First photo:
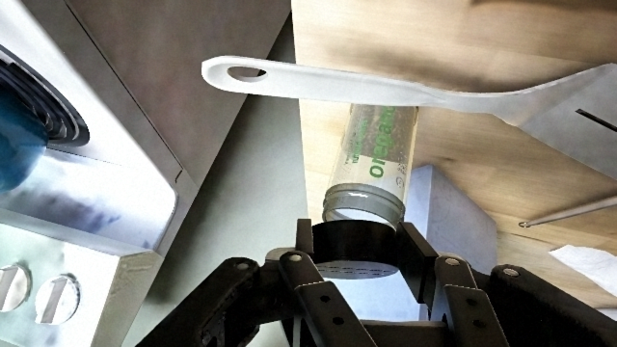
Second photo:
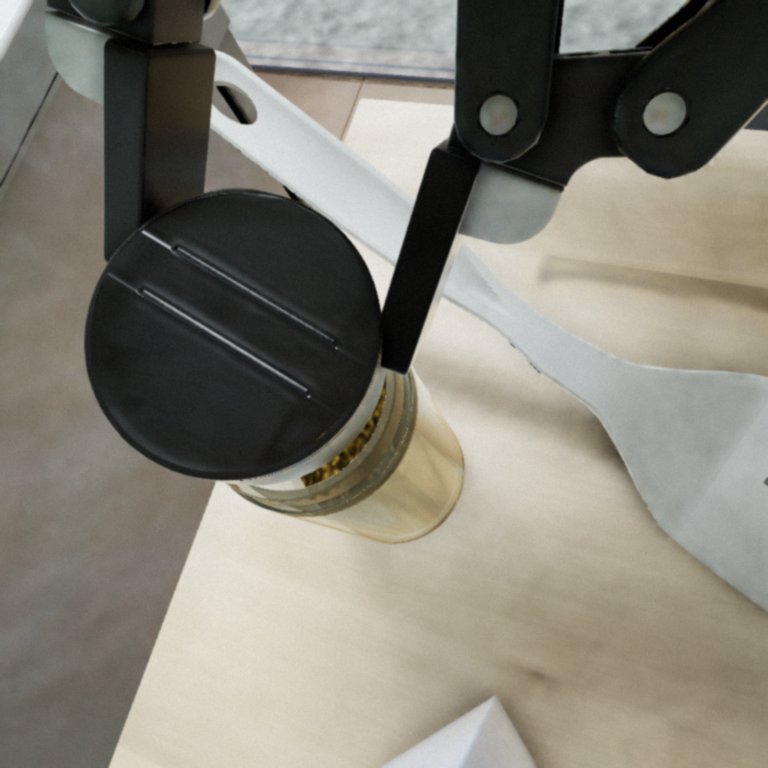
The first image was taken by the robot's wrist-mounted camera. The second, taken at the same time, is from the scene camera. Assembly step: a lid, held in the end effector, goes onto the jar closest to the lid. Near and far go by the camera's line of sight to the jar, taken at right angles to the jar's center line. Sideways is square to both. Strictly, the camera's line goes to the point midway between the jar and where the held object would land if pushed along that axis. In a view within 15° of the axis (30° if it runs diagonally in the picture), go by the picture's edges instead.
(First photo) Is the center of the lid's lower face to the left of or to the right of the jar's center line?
left
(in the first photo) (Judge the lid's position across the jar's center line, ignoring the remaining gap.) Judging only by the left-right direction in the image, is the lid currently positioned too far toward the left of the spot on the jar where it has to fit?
Yes
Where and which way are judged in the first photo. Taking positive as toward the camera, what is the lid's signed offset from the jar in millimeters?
+3.6 mm
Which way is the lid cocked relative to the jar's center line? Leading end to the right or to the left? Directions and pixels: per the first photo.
left
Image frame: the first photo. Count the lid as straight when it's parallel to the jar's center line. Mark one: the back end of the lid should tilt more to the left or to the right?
left
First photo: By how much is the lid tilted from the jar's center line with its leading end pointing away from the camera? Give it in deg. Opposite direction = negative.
-4
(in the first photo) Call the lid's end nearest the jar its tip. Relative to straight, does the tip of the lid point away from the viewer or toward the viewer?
toward
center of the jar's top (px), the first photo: (359, 226)
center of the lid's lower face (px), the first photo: (349, 234)
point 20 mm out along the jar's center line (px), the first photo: (352, 260)
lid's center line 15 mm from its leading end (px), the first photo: (350, 262)
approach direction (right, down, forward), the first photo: [0.27, -0.82, 0.50]
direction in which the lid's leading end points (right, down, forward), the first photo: [0.02, -0.88, 0.47]
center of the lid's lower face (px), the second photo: (259, 355)
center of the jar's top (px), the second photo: (288, 389)
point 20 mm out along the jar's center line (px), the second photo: (242, 354)
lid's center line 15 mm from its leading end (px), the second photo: (238, 335)
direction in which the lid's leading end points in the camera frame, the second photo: [0.03, 0.18, 0.98]
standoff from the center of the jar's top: 0.0076 m
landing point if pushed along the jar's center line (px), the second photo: (275, 368)
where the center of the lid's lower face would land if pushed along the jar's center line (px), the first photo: (352, 222)
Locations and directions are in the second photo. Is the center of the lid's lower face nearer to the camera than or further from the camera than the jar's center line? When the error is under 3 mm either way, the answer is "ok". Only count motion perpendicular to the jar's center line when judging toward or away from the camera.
further
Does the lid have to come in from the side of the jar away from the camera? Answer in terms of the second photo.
Yes
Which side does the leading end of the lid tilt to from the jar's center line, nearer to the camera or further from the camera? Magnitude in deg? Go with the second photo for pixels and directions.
further, 15 deg
